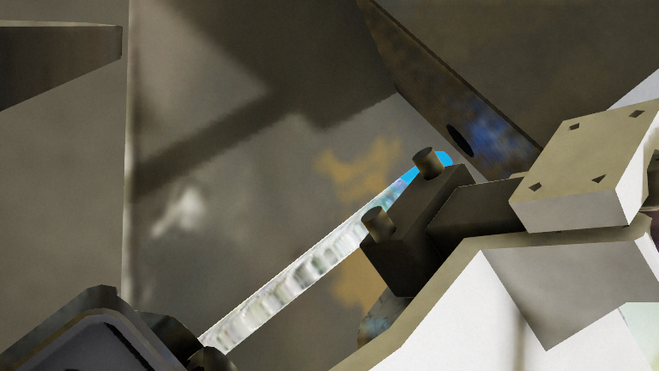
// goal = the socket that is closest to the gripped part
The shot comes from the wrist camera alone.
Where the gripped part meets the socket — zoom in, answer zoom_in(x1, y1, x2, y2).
zoom_in(370, 90, 520, 240)
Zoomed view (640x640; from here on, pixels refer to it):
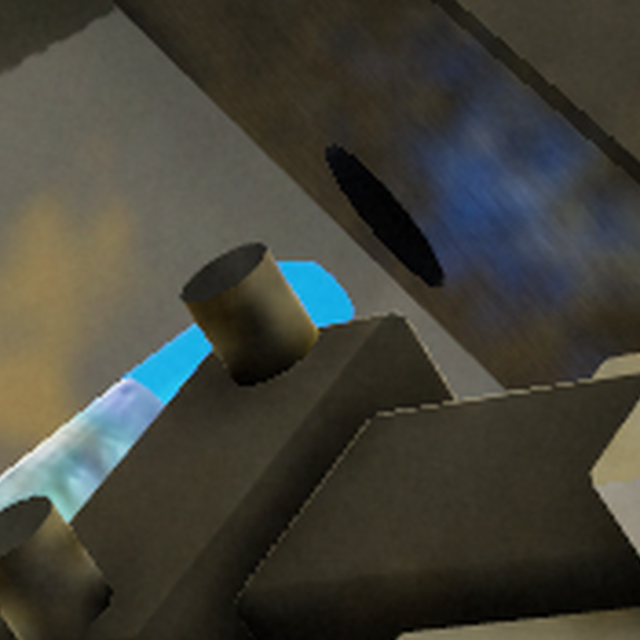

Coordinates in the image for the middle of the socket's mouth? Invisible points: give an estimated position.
[384, 215]

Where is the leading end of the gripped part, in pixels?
[329, 289]

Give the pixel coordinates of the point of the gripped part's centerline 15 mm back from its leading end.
[161, 424]

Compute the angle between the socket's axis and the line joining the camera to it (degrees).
78

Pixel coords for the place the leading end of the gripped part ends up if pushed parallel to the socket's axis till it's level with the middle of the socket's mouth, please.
[405, 229]

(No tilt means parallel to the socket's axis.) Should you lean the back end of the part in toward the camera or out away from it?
away

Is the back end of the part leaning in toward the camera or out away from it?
toward

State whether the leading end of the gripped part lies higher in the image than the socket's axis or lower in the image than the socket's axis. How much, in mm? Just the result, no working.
1.6 mm lower

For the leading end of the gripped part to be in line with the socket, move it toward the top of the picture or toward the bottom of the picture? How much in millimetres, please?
1.6 mm up

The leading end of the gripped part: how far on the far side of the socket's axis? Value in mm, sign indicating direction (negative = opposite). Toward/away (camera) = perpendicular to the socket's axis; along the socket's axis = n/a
-2.7

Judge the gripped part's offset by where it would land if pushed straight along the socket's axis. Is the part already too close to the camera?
Yes
